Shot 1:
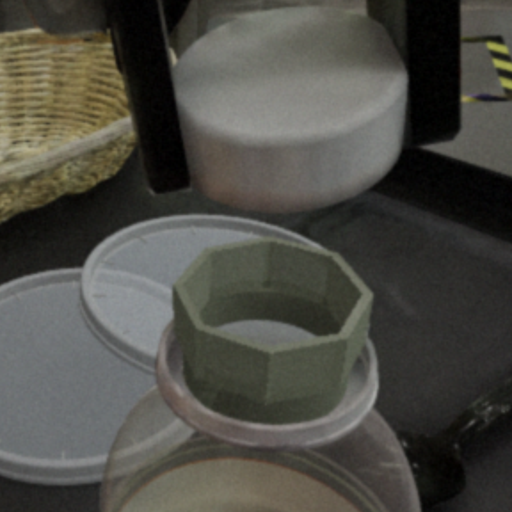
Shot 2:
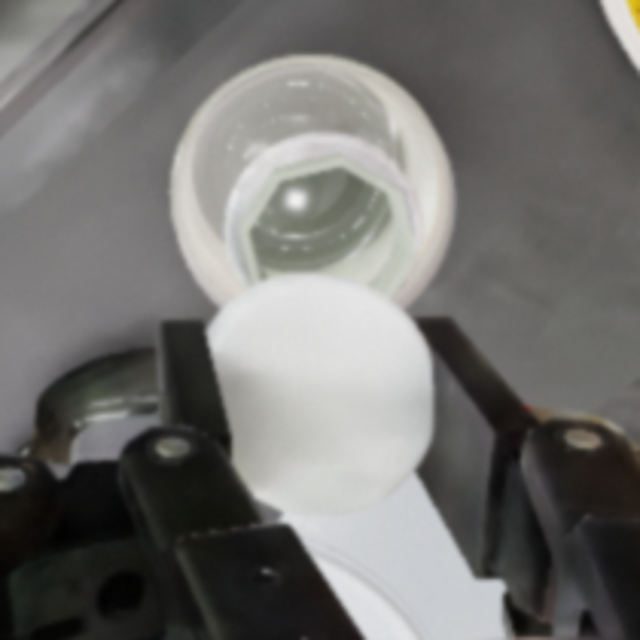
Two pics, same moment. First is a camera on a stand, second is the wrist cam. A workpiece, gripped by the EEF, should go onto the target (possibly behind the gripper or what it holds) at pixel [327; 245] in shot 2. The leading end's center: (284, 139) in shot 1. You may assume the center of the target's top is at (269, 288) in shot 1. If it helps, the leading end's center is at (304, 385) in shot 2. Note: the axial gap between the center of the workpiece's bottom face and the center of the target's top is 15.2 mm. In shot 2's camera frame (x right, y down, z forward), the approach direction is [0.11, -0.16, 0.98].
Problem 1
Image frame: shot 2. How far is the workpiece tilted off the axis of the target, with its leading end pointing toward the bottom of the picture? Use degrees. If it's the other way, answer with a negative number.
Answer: 11

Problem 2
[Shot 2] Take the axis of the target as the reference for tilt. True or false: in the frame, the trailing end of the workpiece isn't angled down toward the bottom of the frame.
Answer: True

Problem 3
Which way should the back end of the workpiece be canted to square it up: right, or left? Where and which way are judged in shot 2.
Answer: It should be canted left.

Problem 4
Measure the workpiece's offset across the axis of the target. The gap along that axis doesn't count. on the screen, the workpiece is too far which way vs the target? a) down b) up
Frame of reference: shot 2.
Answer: a
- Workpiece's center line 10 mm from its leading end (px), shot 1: (283, 87)
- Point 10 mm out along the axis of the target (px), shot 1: (273, 234)
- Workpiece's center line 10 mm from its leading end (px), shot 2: (316, 392)
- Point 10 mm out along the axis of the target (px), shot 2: (332, 255)
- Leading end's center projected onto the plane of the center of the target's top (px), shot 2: (299, 359)
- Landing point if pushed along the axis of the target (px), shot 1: (278, 218)
